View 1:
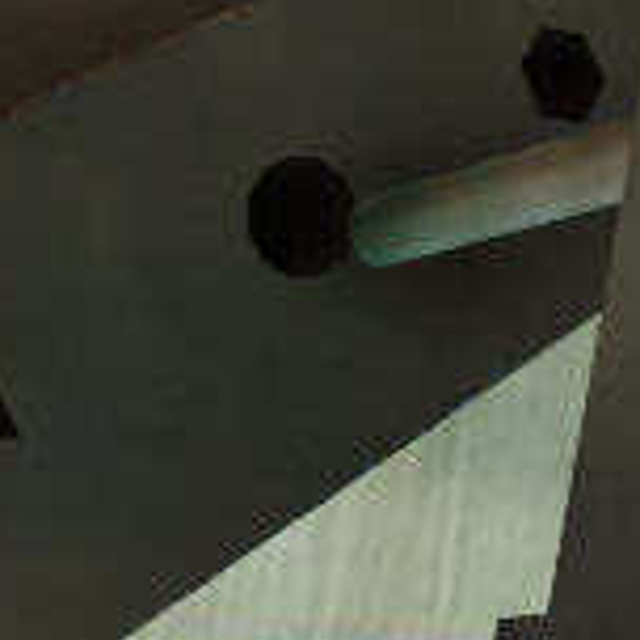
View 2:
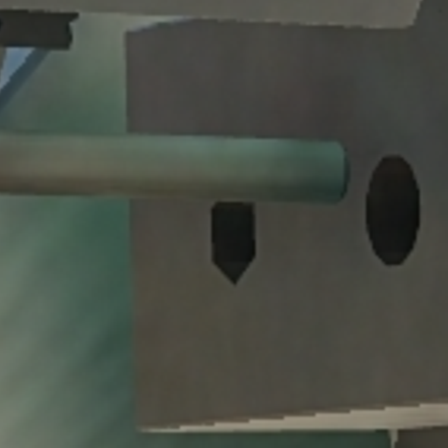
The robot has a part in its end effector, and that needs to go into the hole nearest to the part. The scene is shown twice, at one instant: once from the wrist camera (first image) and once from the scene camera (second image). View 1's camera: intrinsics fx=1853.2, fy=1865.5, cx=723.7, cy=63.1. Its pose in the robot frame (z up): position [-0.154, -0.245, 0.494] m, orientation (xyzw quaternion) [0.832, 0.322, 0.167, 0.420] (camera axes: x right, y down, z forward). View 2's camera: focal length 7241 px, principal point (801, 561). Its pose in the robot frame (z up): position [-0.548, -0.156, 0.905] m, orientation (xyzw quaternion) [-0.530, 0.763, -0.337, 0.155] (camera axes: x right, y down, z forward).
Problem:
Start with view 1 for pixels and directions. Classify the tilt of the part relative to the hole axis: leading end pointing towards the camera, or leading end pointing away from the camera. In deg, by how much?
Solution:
towards, 13°
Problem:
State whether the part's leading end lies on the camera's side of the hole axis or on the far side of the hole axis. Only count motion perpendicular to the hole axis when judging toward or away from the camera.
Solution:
far side
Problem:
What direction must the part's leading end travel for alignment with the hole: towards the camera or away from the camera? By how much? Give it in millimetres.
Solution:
towards, 4.0 mm
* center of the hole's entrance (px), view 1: (303, 216)
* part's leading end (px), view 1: (370, 233)
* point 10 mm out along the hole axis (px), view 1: (359, 200)
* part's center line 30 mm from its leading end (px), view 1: (624, 160)
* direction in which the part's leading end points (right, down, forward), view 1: [-0.79, 0.25, 0.56]
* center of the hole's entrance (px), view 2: (392, 210)
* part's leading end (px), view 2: (342, 173)
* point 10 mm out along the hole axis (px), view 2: (303, 209)
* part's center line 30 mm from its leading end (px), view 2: (45, 163)
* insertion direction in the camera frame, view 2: [0.84, -0.02, 0.54]
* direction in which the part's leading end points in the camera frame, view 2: [0.94, 0.02, 0.33]
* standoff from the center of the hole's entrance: 3.7 mm
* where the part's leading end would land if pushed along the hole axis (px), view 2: (375, 174)
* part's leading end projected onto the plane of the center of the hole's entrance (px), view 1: (349, 238)
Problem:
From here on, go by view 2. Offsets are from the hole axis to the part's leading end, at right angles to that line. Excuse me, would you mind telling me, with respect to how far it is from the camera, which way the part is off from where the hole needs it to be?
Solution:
Too far from the camera
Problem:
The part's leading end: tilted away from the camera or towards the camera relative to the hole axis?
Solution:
towards
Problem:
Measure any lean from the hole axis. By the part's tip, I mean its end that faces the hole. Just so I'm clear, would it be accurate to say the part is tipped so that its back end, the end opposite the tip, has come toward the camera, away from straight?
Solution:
No
